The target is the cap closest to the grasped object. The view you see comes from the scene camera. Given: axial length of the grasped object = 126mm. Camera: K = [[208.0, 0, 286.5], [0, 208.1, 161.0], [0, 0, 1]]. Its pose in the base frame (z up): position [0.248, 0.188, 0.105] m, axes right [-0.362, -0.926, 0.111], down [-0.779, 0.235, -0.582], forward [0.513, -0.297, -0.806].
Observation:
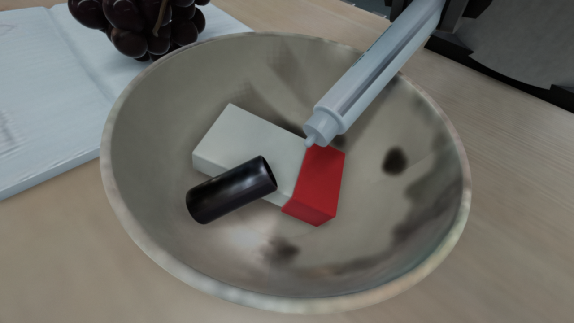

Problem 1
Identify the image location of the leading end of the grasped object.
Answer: (305, 146)

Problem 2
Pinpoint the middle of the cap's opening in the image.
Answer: (269, 171)

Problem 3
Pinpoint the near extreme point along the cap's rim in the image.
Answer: (268, 173)

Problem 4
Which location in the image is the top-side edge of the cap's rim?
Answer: (262, 156)

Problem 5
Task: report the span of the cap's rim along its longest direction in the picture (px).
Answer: 34

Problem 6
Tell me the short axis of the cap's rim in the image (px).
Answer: 4

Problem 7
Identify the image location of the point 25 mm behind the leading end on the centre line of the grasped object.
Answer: (347, 99)

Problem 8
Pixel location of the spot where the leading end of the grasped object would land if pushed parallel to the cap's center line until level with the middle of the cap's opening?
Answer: (265, 165)

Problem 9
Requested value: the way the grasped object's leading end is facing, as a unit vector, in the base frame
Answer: [-0.43, 0.84, -0.34]

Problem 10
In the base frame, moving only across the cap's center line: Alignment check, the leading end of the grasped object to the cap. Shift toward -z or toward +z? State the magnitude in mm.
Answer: 5 mm -z

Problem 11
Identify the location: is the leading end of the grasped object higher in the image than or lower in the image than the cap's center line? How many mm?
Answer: 3 mm higher

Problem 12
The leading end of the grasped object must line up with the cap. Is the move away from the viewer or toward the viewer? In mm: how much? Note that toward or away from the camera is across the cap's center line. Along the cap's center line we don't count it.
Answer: Unclear from this view: probably between 4 mm toward and 9 mm away. I'd look again from closer, or from another side.

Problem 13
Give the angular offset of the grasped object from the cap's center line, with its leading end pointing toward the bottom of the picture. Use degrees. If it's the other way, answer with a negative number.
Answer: 21.4

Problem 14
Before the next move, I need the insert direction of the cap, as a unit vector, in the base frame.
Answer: [0.00, 0.93, -0.38]

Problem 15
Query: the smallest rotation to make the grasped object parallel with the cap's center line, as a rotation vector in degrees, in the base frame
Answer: [0, -10, -23]

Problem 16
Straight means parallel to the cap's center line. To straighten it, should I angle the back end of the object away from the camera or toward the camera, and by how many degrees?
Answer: Toward the camera, 13.8 degrees

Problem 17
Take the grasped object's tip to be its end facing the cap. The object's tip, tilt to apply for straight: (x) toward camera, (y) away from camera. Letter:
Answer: y

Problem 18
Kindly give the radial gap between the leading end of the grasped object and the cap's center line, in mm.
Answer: 5
